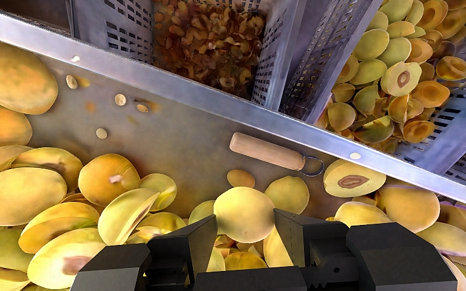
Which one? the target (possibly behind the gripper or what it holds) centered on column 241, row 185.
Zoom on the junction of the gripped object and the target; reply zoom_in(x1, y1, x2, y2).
zoom_in(190, 160, 290, 260)
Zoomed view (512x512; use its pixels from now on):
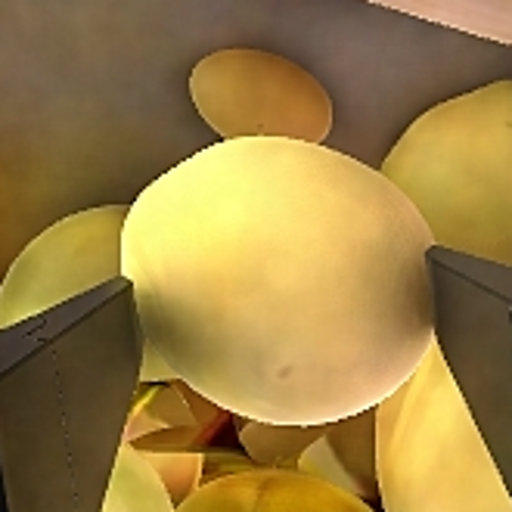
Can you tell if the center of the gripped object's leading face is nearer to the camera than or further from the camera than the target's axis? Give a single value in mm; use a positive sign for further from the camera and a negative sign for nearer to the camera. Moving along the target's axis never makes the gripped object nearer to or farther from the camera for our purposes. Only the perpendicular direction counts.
4.3
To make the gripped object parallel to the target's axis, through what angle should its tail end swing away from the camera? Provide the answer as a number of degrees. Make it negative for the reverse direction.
4.6
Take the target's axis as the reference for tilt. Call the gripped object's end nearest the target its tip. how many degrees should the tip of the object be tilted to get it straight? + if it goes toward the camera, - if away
+4.6°
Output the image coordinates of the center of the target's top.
(263, 128)
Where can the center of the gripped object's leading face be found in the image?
(281, 265)
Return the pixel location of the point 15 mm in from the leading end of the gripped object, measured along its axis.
(287, 318)
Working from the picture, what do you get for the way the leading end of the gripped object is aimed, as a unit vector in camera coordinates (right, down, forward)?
[-0.01, -0.31, 0.95]
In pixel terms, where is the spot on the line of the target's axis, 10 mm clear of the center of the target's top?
(265, 152)
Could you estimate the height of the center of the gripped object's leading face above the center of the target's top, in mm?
43.2
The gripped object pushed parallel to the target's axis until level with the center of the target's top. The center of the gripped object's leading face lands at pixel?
(267, 141)
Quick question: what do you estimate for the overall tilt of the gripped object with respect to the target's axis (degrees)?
4.6
